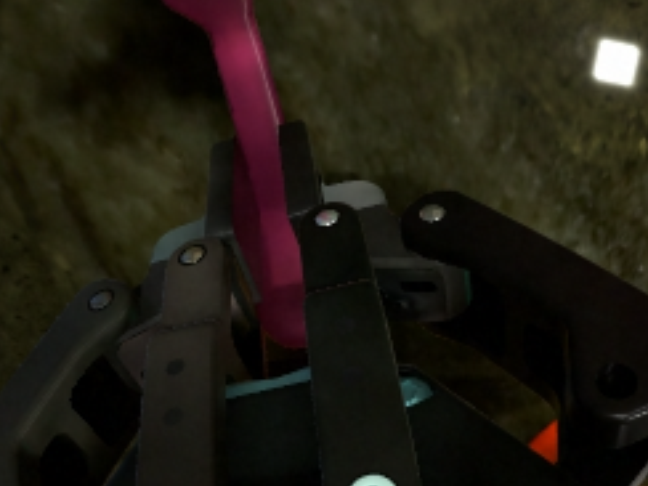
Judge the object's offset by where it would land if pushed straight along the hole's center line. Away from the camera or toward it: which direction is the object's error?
Away from the camera.
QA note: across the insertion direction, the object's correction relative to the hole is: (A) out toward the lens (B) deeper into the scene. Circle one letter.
A
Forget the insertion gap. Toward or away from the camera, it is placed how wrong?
Too far away from the camera
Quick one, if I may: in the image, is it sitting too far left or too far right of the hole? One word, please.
right
